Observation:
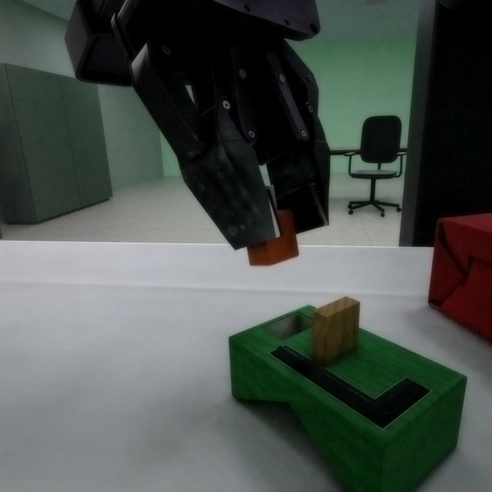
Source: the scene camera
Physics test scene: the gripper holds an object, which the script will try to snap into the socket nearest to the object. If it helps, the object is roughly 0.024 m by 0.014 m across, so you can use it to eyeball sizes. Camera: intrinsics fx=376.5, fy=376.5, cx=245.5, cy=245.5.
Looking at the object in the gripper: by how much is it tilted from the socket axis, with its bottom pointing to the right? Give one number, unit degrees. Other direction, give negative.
9
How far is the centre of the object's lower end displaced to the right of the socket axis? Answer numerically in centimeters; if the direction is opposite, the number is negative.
-0.7
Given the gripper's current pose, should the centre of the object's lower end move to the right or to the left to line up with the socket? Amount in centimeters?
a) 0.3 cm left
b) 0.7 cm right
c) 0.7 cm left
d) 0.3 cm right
b
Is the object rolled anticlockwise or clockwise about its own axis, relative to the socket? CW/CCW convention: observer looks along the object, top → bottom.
anticlockwise
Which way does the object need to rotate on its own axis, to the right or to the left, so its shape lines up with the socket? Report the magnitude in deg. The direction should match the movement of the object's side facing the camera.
left, 8 degrees
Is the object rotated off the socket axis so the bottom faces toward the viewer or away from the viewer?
toward
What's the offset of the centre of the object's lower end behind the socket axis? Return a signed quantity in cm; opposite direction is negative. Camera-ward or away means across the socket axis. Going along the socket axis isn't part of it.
-0.6
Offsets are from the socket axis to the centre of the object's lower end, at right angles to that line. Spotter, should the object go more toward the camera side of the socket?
No
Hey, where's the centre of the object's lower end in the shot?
[275, 262]
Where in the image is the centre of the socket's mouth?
[290, 324]
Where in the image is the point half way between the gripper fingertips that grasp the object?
[281, 237]
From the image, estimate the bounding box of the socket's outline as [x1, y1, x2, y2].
[260, 311, 320, 340]
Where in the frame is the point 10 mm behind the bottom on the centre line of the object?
[271, 241]
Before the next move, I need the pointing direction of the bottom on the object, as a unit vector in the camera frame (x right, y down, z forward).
[0.17, 0.98, 0.09]
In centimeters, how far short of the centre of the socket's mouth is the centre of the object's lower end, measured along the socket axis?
3.6 cm
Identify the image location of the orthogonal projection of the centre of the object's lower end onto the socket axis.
[290, 258]
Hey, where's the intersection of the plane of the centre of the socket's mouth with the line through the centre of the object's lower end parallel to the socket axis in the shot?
[276, 330]
